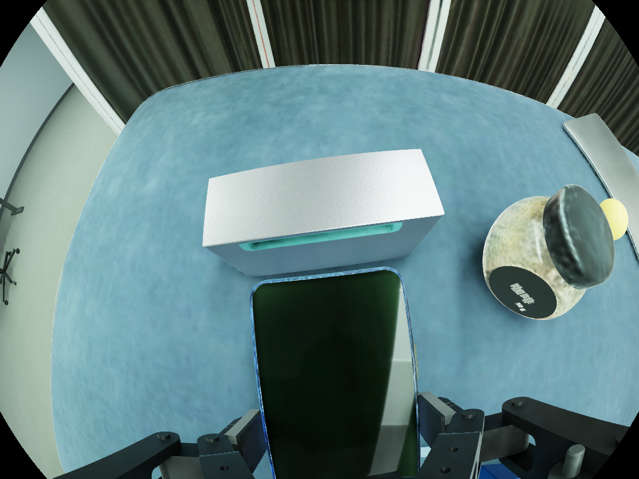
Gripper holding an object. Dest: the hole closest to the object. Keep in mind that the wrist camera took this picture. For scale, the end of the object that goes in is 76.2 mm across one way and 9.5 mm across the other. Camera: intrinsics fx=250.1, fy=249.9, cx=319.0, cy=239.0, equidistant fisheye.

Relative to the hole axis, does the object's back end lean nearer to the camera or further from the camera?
further
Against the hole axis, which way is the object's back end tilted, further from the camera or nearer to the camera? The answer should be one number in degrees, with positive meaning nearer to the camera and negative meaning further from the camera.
-1.8
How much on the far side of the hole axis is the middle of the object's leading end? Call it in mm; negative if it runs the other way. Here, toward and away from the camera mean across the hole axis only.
-2
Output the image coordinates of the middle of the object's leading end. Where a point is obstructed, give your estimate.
(324, 274)
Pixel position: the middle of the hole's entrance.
(320, 237)
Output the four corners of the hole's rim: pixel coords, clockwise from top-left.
(245, 243), (395, 223), (391, 231), (252, 250)
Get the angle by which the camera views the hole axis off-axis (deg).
68.6°
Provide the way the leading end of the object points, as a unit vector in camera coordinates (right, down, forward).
[-0.10, -0.94, 0.33]
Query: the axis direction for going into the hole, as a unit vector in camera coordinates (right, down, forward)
[-0.11, -0.93, 0.36]
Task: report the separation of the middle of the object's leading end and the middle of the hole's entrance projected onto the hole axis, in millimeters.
20 mm
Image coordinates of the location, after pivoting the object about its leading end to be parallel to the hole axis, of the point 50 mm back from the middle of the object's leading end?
(336, 377)
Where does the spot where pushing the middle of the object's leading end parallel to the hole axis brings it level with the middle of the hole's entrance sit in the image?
(319, 236)
